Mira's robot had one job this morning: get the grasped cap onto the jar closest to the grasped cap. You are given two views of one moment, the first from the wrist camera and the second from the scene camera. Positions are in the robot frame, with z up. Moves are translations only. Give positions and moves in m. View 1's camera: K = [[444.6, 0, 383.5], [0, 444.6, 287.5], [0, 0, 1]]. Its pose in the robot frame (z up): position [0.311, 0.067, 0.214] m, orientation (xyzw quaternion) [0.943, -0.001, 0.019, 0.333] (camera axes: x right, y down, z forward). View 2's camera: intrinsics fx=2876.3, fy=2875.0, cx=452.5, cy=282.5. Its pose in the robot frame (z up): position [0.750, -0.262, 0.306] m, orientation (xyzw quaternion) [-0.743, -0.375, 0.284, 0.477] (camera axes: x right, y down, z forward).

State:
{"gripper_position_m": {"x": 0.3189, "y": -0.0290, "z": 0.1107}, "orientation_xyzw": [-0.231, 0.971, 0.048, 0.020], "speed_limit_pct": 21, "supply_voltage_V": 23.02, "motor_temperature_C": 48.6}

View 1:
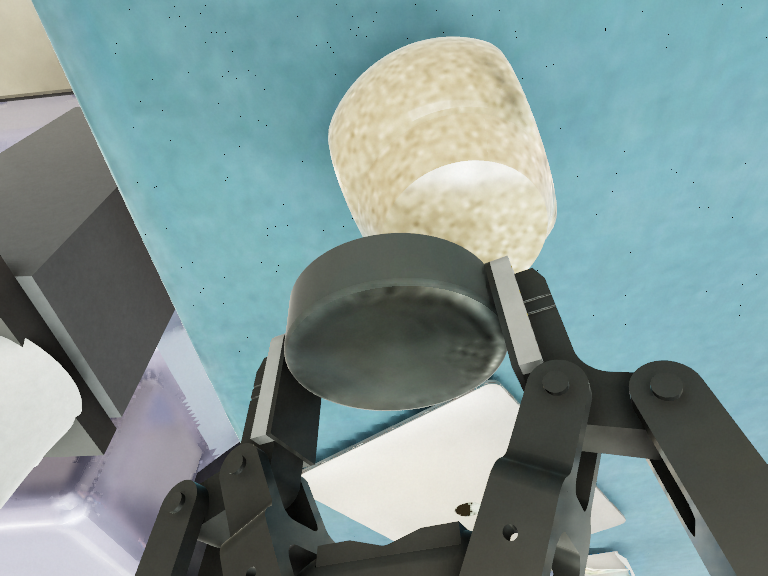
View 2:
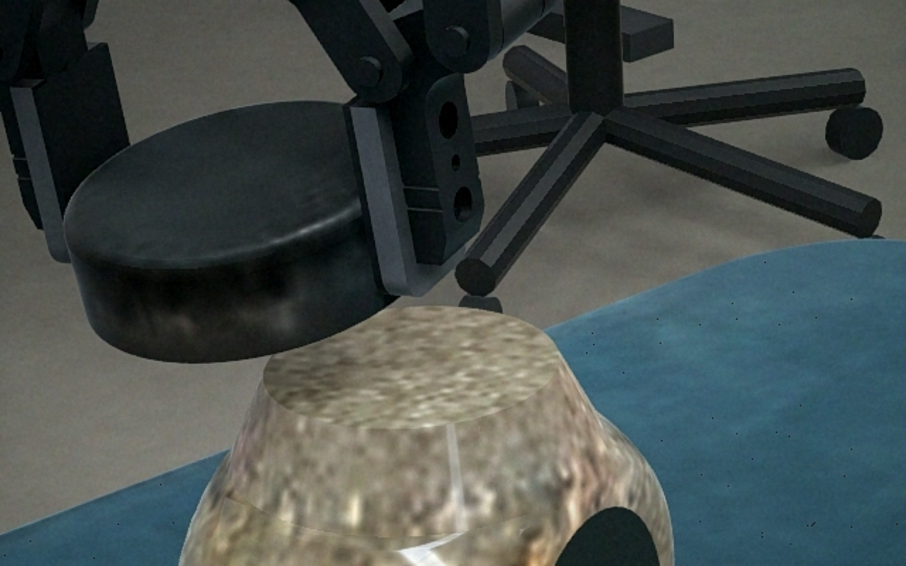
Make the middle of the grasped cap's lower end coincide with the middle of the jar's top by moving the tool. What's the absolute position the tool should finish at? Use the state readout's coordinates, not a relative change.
{"x": 0.3425, "y": -0.0128, "z": 0.0948}
